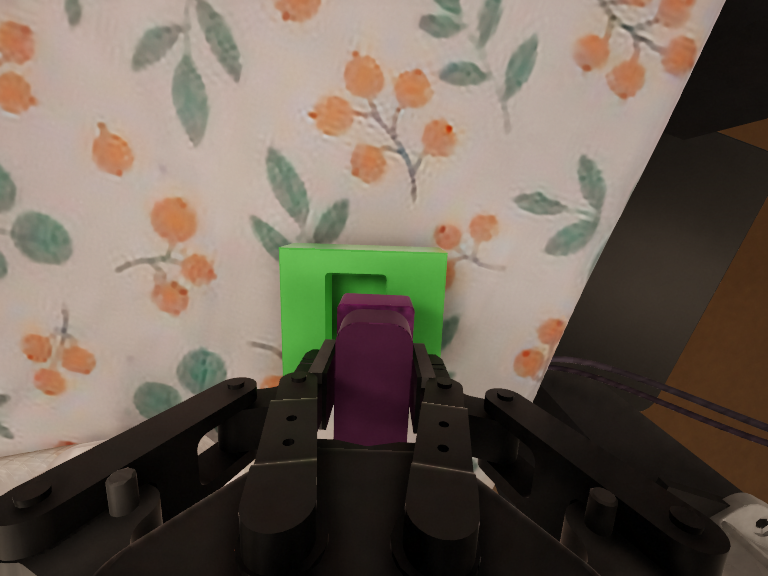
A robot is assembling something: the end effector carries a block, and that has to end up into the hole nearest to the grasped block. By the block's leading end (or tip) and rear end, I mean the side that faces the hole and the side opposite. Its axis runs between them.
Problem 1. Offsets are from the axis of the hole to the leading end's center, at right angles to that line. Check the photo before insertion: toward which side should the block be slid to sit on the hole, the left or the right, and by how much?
The left, 12.0 mm
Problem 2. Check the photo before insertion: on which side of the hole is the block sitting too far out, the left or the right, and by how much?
The right, 12.0 mm
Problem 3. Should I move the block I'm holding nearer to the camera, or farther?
I should move it nearer.
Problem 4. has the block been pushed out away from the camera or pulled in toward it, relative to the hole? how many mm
pushed out away from the camera, 2.7 mm
